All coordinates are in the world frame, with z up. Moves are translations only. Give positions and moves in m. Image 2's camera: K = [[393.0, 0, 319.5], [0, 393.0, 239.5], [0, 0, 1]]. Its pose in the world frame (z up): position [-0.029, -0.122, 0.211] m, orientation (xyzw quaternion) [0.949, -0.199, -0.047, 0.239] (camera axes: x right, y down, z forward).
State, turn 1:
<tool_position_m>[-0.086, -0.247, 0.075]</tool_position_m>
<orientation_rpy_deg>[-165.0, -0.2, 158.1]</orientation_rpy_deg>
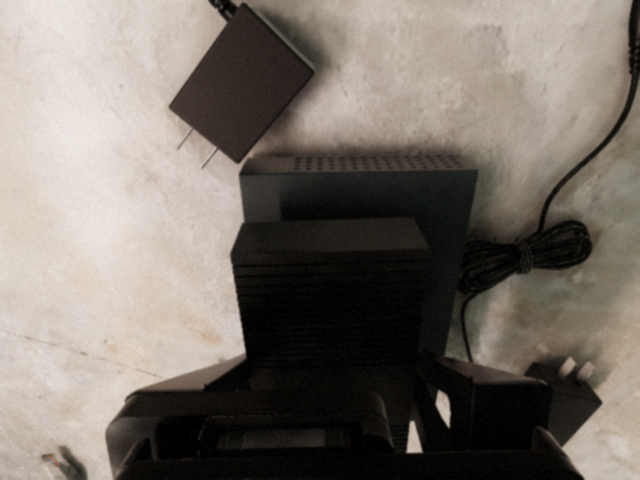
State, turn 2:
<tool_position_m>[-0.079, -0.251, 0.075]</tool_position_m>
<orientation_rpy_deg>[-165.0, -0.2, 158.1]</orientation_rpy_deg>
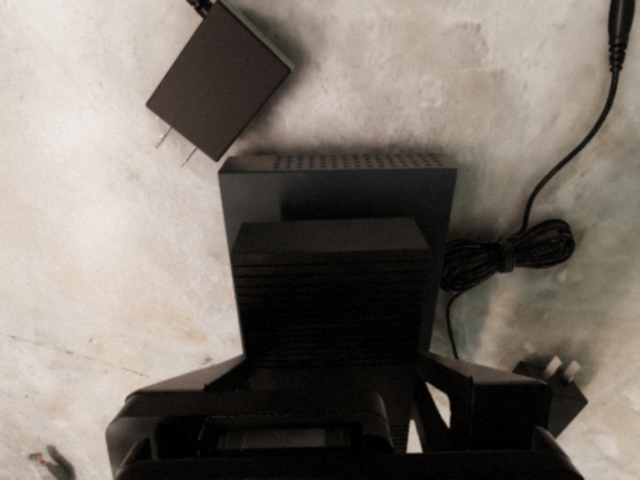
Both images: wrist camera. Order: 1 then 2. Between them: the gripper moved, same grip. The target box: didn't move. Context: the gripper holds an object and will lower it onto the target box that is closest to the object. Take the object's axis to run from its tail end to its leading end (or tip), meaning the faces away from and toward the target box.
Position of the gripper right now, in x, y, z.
[-0.079, -0.251, 0.075]

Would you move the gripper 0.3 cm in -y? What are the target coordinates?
[-0.079, -0.254, 0.075]

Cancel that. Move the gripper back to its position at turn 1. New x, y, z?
[-0.086, -0.247, 0.075]
